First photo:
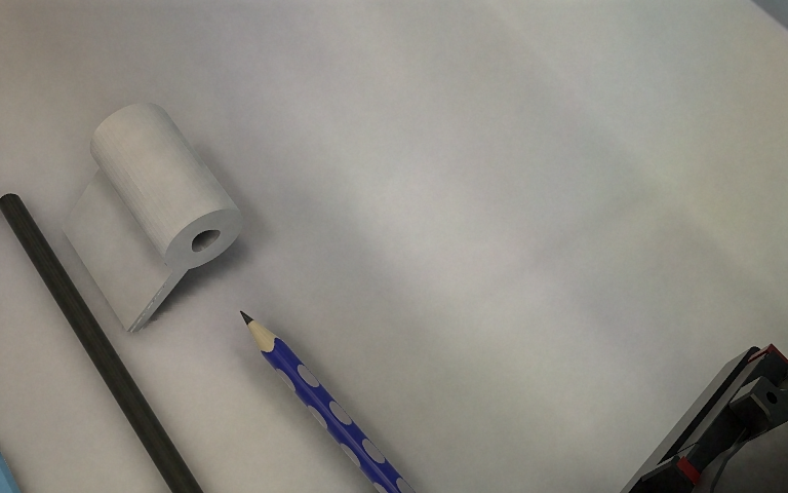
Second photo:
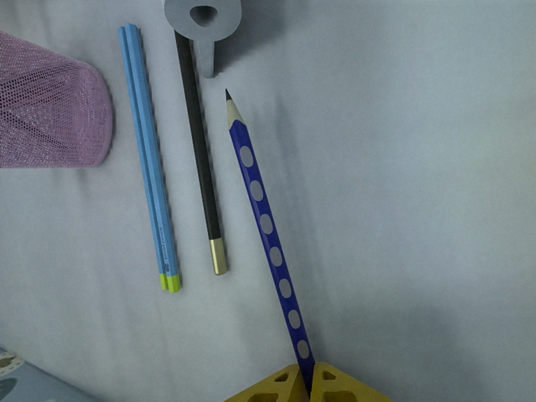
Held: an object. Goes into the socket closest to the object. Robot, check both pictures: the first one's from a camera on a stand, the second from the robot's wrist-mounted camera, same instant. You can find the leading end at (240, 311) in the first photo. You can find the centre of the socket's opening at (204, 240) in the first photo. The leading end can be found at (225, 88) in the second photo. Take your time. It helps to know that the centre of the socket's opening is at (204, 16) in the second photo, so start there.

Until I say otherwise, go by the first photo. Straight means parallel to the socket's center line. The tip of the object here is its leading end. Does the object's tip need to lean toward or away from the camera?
It needs to lean away from the camera.
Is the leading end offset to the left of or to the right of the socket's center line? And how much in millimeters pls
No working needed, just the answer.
left, 3 mm
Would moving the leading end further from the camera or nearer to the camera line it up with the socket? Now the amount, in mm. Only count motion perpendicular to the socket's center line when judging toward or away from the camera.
nearer, 8 mm
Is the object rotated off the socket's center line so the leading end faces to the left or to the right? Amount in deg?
left, 5°
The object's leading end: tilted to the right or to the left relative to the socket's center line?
left
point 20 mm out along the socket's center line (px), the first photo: (241, 291)
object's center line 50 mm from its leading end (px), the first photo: (354, 442)
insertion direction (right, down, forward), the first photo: [-0.59, -0.73, 0.35]
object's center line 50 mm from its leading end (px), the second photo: (261, 210)
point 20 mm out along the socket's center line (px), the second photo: (213, 75)
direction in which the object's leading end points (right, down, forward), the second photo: [-0.28, -0.96, -0.08]
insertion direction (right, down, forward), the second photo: [-0.14, -0.99, -0.06]
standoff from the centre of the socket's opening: 21 mm
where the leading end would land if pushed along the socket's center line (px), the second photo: (217, 32)
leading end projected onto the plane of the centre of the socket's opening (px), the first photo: (202, 257)
